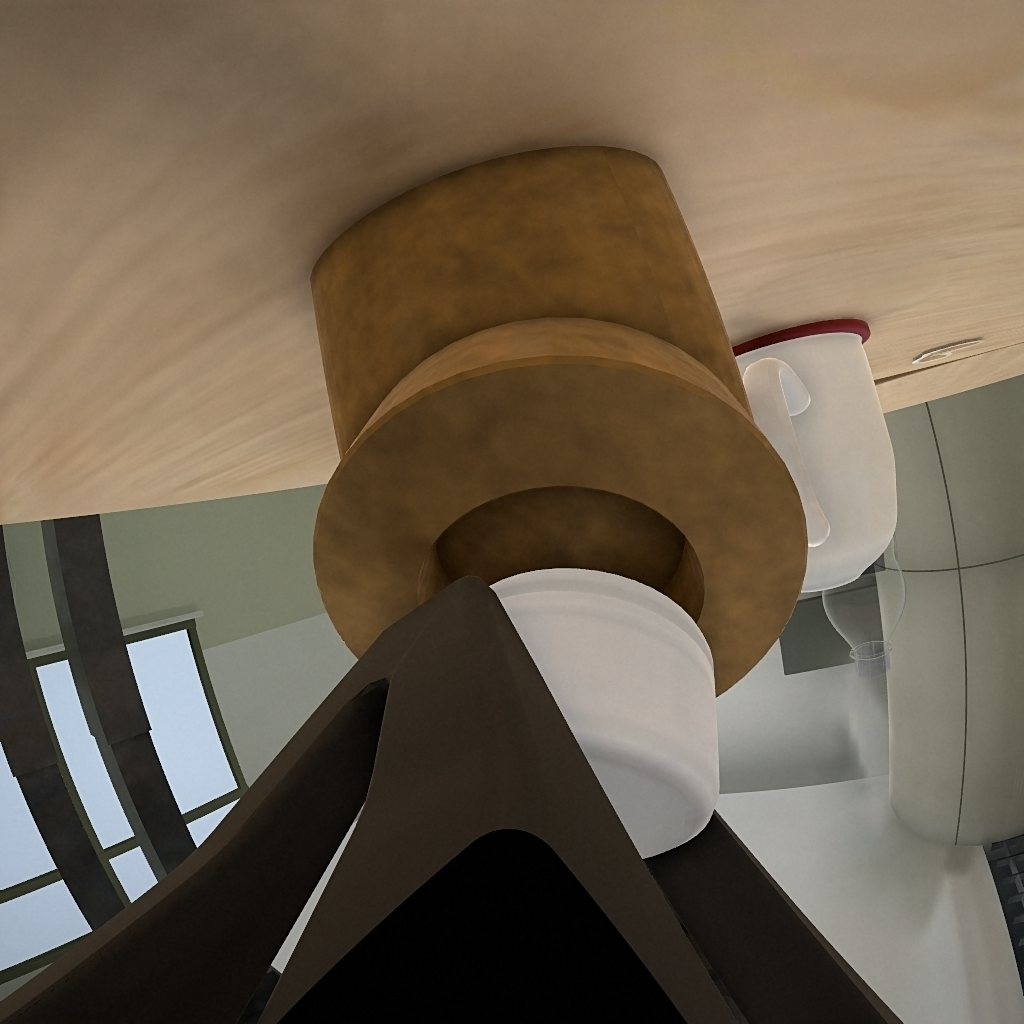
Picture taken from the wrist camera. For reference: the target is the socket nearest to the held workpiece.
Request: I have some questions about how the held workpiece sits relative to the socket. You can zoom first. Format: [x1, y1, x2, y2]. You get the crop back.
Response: [190, 360, 710, 880]
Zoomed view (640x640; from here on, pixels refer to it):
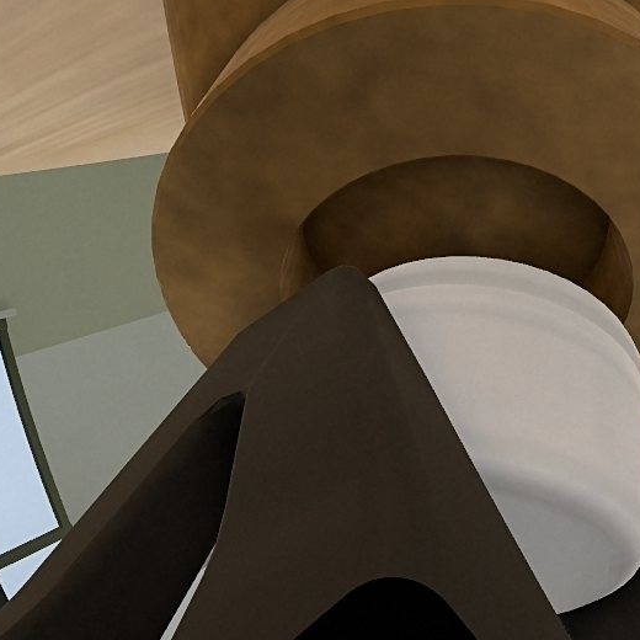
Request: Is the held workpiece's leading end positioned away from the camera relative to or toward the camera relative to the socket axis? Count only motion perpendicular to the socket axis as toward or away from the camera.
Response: away
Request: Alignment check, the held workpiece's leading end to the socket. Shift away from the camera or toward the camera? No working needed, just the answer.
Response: toward
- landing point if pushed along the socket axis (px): [479, 349]
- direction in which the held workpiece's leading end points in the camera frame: [0.21, -0.55, 0.81]
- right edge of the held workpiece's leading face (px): [634, 375]
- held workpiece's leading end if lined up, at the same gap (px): [457, 326]
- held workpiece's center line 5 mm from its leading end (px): [473, 405]
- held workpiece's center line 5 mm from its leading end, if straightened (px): [481, 405]
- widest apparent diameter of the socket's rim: 354 px
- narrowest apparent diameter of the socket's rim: 258 px
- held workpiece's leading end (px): [479, 366]
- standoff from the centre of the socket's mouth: 2.3 mm
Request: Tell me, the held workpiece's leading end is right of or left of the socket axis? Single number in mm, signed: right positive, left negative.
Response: +2.1
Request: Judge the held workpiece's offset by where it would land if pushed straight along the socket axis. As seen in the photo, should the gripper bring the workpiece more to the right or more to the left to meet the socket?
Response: It should bring it more to the left.
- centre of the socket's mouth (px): [456, 308]
